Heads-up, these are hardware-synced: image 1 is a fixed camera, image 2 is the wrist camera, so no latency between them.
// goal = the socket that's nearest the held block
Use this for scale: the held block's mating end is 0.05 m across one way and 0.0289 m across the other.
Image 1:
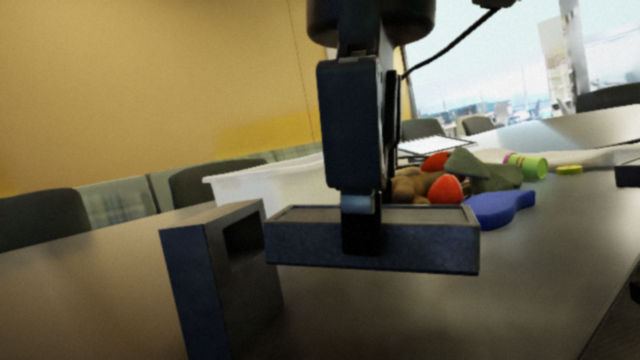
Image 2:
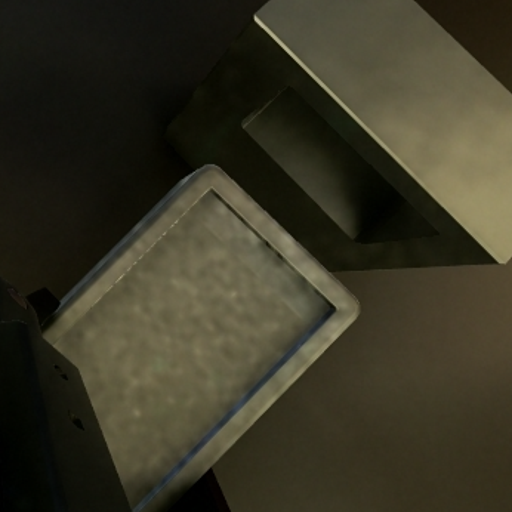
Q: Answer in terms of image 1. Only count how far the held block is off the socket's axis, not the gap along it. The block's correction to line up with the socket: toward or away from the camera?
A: Away
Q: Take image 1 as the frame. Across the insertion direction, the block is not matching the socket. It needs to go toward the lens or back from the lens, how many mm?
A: Back from the lens, 1 mm.
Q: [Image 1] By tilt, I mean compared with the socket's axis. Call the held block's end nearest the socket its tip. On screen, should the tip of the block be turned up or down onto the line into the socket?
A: down
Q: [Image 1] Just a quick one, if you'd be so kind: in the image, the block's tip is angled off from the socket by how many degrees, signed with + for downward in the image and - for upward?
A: -7.4°
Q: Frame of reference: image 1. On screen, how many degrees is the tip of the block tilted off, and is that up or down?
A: 7.4°, up
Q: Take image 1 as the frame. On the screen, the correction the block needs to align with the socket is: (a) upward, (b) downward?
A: (b) downward
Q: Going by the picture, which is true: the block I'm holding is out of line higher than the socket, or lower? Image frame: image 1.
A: higher
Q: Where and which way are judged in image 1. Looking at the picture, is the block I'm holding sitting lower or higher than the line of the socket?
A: higher
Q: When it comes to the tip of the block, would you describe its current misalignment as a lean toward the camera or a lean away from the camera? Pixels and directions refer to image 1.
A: Toward
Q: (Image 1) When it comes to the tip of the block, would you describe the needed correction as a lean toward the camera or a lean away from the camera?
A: Away
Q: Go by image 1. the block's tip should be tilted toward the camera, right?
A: no
